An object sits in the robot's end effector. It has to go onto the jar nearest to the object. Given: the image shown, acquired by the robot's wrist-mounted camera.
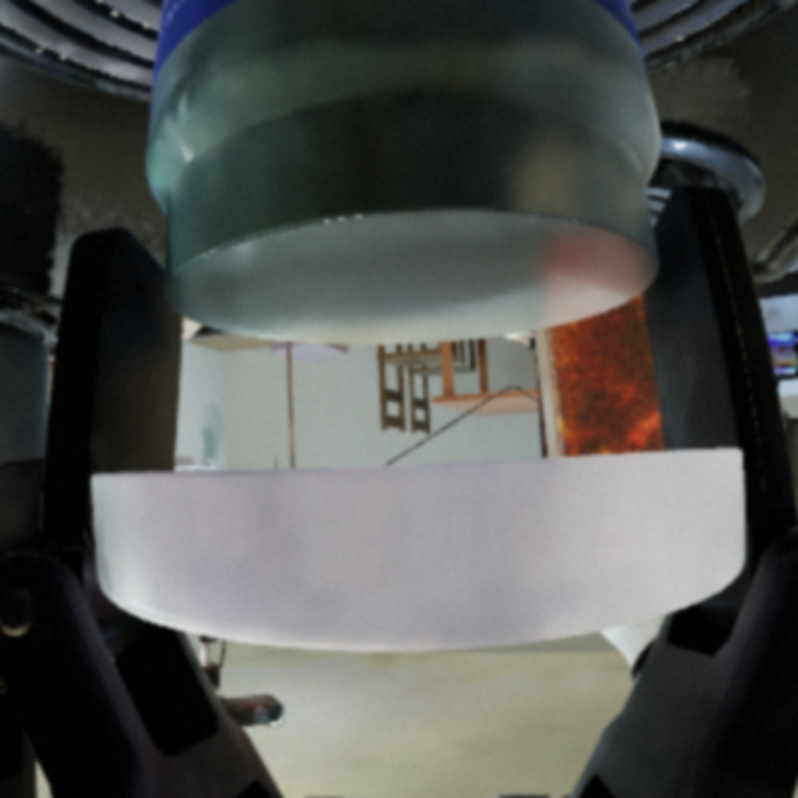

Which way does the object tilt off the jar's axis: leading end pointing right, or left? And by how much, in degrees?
1° right
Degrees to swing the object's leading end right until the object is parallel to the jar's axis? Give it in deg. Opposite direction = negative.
-1
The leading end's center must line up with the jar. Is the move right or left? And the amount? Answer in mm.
0.5 mm right
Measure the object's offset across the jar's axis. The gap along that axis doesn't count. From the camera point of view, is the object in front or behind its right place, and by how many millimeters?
In front, 7.4 mm
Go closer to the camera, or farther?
Farther.
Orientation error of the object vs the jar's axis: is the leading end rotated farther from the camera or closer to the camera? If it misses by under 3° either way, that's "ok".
ok
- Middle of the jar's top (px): [411, 302]
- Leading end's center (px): [414, 467]
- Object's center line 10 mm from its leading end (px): [416, 560]
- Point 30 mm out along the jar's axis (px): [422, 554]
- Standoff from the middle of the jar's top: 19.6 mm
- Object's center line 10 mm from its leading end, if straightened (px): [418, 560]
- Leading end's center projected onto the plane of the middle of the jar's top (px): [405, 286]
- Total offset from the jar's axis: 7.4 mm
